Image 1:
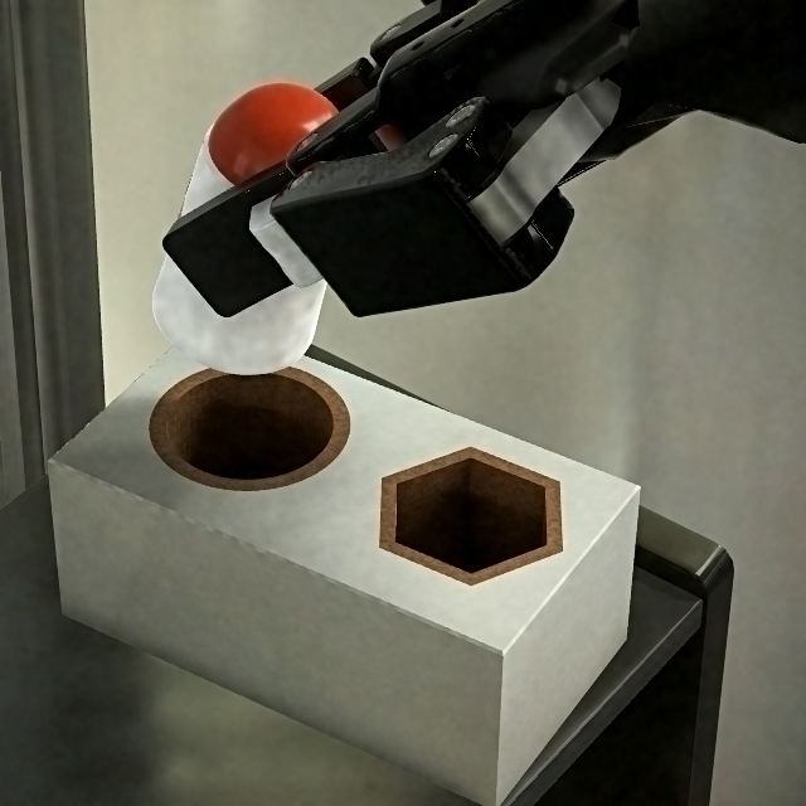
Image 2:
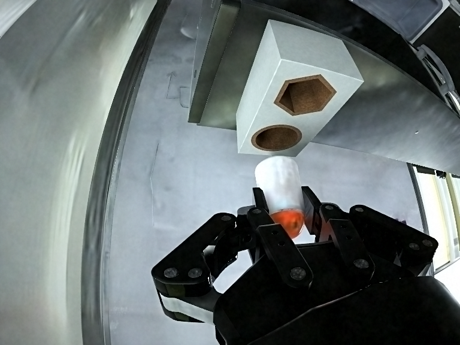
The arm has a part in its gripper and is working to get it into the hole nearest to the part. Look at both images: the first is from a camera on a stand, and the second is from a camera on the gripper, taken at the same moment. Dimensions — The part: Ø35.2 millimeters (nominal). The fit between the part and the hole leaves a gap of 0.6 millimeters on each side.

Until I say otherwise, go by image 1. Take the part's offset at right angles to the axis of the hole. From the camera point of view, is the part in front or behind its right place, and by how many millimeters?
Behind, 4.4 mm

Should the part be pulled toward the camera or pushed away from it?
pulled

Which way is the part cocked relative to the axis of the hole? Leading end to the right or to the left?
left

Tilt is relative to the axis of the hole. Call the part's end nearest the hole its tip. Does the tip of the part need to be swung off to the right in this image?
Yes.

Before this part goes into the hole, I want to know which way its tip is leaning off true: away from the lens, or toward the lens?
Away from the lens

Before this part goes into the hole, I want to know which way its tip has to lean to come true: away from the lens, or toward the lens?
Toward the lens

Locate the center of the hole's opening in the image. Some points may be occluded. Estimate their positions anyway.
(250, 424)

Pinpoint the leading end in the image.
(231, 321)

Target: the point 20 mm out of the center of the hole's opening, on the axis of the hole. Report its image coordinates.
(247, 352)

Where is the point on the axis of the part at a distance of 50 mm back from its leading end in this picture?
(285, 142)

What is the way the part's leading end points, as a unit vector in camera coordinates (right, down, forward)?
[-0.26, 0.69, 0.67]

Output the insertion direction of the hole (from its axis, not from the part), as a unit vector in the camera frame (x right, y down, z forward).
[-0.01, 0.77, 0.64]

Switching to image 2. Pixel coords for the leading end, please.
(276, 168)

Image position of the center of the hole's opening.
(276, 139)

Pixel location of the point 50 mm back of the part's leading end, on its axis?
(284, 225)

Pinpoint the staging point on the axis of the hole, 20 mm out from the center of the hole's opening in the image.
(279, 160)

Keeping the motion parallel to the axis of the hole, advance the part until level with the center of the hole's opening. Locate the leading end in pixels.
(272, 142)

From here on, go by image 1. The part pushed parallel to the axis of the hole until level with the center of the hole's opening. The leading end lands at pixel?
(234, 412)
